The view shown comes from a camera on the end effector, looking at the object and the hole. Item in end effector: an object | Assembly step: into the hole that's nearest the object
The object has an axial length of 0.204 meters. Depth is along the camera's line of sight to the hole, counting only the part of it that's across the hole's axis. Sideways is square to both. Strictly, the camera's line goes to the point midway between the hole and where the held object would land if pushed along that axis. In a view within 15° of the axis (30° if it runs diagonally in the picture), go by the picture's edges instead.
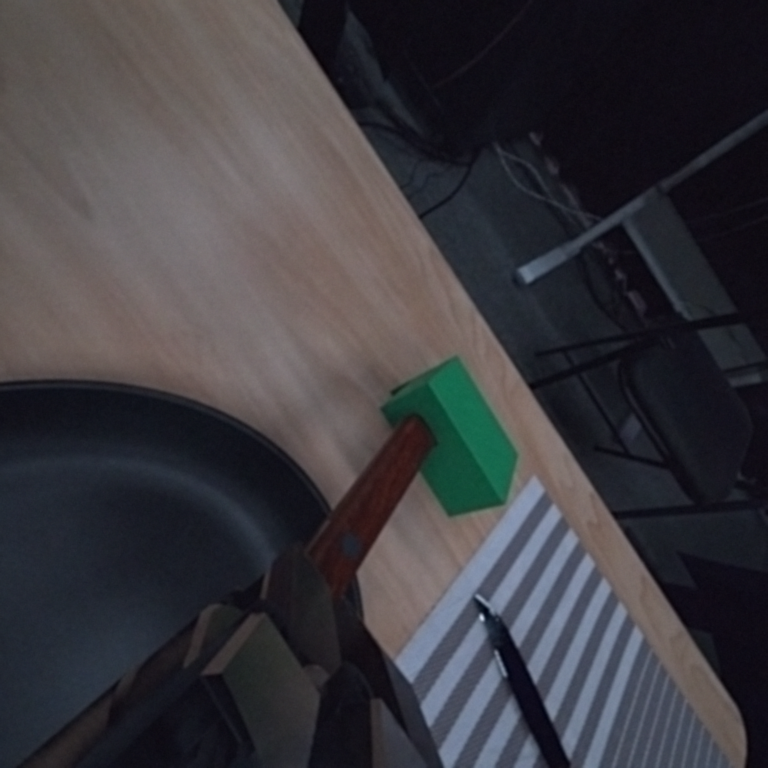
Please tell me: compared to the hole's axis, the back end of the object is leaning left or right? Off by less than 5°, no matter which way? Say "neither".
neither

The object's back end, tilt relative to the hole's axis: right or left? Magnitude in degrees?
right, 4°
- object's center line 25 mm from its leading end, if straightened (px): (392, 460)
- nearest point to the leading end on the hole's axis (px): (417, 433)
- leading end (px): (418, 429)
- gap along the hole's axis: 1.3 mm
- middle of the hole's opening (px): (418, 432)

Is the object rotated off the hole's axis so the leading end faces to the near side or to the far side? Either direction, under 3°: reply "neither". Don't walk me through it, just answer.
near side

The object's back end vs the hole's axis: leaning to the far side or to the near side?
far side
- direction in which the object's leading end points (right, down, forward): [0.45, -0.44, 0.78]

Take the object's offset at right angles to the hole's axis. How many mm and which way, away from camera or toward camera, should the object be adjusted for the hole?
1.9 mm away from the camera.

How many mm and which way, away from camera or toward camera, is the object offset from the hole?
1.9 mm toward the camera.
